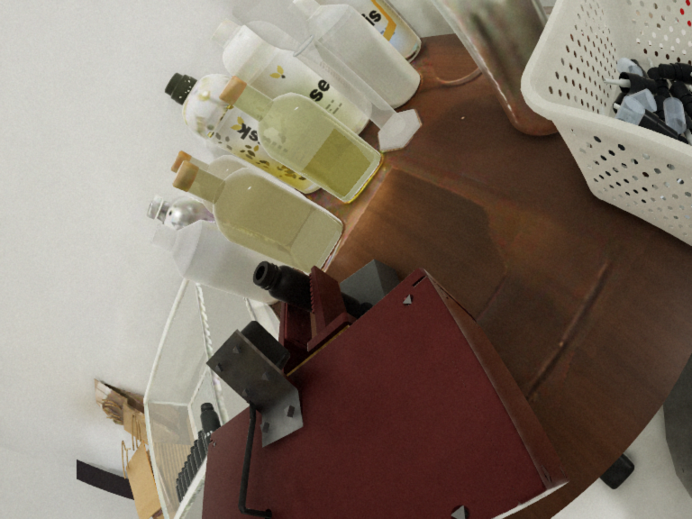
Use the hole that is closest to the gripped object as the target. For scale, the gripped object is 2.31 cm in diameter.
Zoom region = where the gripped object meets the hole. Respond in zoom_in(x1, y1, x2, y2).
zoom_in(250, 210, 430, 390)
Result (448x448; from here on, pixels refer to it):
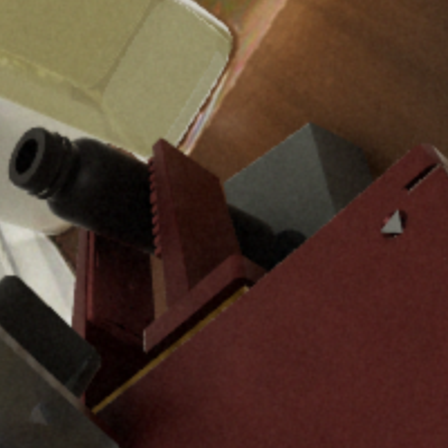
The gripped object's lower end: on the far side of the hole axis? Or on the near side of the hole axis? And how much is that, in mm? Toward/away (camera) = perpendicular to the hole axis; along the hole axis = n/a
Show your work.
Leading end at (250, 253), hole at (284, 264)
Gap along the axis ≈ 9.2 mm
Pushed straight in, it lands at (269, 258)
Its miss has a component of 16.2 px to the far side
Scale that way ≈ 2.21 px/mm
Offset = 16.2 / 2.21 = 7.3 mm
So: far side, 7.3 mm
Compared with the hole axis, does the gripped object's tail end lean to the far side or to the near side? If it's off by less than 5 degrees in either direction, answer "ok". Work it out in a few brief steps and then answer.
Leading end at (250, 253)
50 mm back along its center line: (136, 205)
If it were straight, that would be at (128, 215)
The difference has a component of 4.7 px to the near side
At about 2.04 px/mm, that's 4.7 / 2.04 = 2.3 mm
Its tail end leans asin(2.3 / 50) = 3° that way, so its leading end points to the far side
So: ok
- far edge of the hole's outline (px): (259, 257)
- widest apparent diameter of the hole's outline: 73 px
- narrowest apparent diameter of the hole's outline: 53 px
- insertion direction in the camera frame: [0.70, 0.32, 0.64]
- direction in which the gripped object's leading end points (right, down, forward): [0.64, 0.38, 0.66]
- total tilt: 5 degrees
